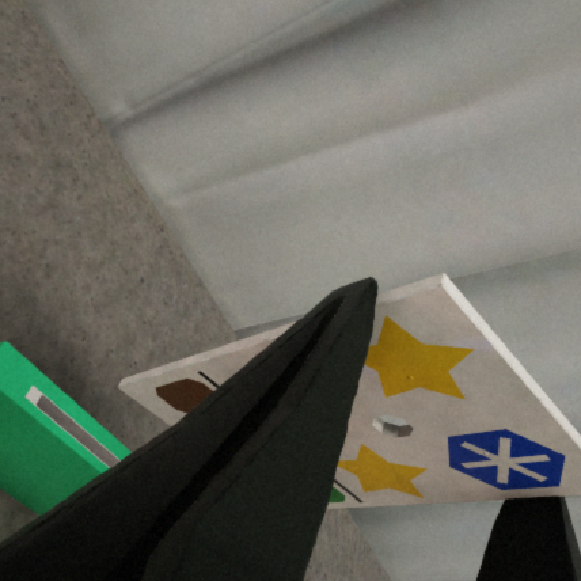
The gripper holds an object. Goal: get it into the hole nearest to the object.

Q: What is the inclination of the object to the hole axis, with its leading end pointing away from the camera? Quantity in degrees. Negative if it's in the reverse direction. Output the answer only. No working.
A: 15
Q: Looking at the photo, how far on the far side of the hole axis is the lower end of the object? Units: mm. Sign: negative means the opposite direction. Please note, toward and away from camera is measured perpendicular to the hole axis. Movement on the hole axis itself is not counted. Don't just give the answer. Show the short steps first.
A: Leading end at (211, 450), hole at (116, 465)
Gap along the axis ≈ 37.8 mm
Pushed straight in, it lands at (117, 465)
Its miss has a component of 0.4 px further from the camera
Scale that way ≈ 2.37 px/mm
Offset = 0.4 / 2.37 = 0.2 mm
Answer: 0.2
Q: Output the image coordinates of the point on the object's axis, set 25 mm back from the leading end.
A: (267, 441)
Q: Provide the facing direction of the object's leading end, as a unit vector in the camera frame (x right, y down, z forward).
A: [-0.74, 0.34, 0.58]
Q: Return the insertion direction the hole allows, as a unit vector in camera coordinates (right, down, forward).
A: [-0.89, 0.28, 0.36]
